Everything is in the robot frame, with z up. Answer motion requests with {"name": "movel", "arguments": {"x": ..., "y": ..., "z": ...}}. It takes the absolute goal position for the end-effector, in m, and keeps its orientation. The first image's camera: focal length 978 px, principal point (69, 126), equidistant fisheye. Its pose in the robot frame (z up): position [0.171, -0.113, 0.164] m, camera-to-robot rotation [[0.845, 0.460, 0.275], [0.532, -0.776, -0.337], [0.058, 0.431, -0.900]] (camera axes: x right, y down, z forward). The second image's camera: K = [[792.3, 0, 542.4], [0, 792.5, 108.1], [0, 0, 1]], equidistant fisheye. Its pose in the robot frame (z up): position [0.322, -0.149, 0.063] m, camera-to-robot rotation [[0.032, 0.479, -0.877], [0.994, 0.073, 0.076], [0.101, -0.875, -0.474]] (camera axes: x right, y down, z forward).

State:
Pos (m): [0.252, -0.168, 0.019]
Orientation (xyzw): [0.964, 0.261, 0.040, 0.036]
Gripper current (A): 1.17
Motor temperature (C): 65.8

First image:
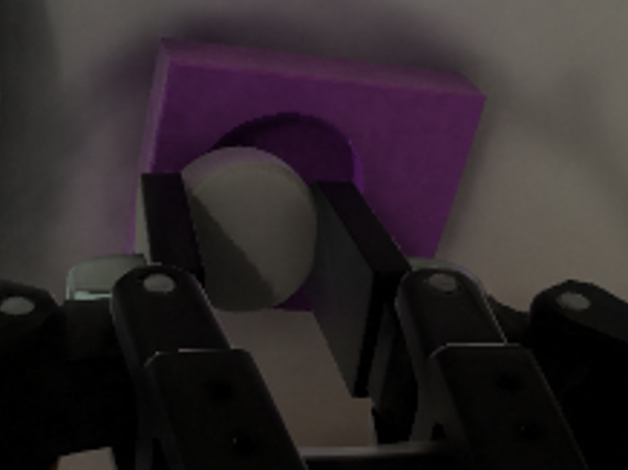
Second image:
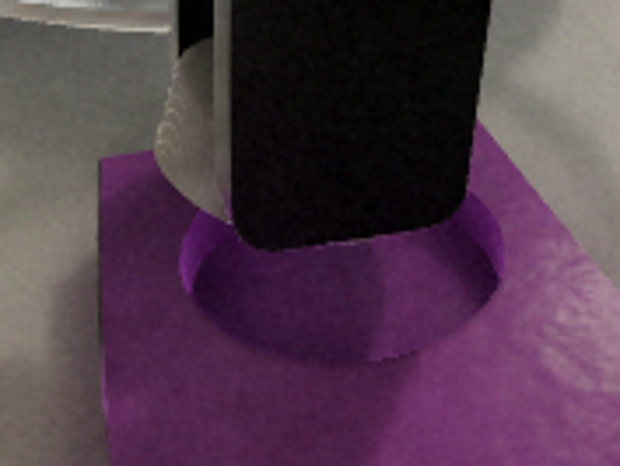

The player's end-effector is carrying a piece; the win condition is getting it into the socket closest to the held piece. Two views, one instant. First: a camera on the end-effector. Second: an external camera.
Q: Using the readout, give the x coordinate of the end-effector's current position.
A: 0.252

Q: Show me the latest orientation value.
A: [0.964, 0.261, 0.040, 0.036]
